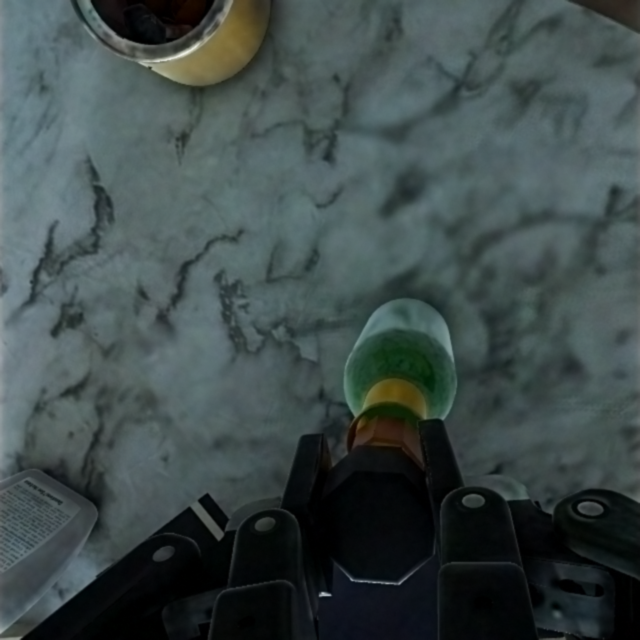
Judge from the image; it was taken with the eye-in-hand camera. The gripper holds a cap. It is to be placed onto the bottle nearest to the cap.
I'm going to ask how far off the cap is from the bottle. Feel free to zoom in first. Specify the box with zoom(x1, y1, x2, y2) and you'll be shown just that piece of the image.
zoom(280, 390, 470, 580)
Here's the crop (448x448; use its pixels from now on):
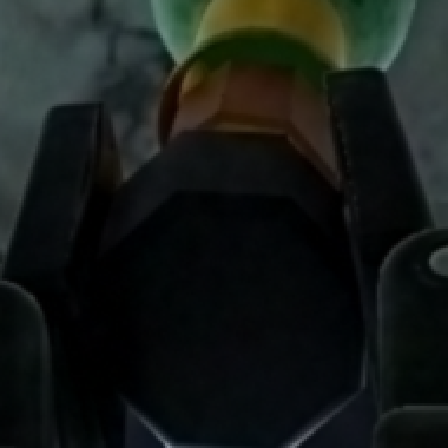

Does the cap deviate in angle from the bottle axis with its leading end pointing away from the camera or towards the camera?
away

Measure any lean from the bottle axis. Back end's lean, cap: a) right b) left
a

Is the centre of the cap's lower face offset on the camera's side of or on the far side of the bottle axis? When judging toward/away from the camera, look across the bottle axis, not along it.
camera's side

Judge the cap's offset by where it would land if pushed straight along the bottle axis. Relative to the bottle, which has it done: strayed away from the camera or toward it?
toward

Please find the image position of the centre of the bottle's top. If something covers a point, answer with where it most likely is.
[246, 194]

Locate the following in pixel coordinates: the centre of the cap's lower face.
[230, 239]

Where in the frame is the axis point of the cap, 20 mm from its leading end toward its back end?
[229, 325]

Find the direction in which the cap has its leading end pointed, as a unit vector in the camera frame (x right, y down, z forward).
[0.10, -0.10, 0.99]

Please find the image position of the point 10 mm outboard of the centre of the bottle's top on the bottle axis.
[240, 233]

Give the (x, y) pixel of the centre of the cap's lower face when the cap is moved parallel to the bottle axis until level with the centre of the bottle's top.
[242, 169]

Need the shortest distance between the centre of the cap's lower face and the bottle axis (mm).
3.3 mm
